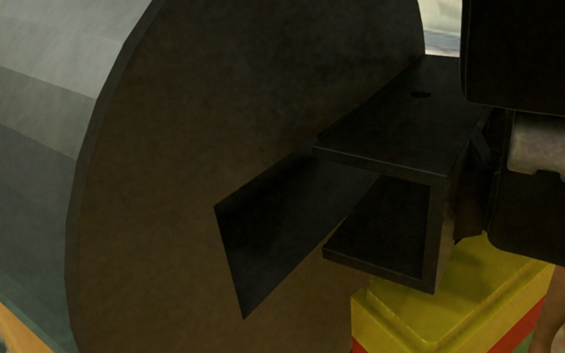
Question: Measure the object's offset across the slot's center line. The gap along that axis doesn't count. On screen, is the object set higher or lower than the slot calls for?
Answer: higher

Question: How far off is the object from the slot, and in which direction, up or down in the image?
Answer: 17.2 mm up

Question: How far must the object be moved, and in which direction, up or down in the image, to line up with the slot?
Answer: 17.2 mm down

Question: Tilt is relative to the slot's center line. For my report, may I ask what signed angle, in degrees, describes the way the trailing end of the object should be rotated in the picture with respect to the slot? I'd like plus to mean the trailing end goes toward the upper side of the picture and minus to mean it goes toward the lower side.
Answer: -3°

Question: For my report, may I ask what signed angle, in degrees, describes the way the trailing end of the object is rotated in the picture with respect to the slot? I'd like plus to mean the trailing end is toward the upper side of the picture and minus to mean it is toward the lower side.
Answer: +3°

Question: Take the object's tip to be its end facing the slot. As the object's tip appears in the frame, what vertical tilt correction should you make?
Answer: Tip tilted up

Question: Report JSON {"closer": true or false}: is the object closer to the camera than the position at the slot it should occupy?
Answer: {"closer": false}

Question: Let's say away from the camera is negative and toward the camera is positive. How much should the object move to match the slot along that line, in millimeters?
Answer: +14.5 mm

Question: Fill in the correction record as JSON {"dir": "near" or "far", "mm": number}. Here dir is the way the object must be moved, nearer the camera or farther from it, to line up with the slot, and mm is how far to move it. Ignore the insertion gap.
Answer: {"dir": "near", "mm": 14.5}

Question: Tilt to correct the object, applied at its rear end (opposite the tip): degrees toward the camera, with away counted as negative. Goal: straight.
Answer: 5°
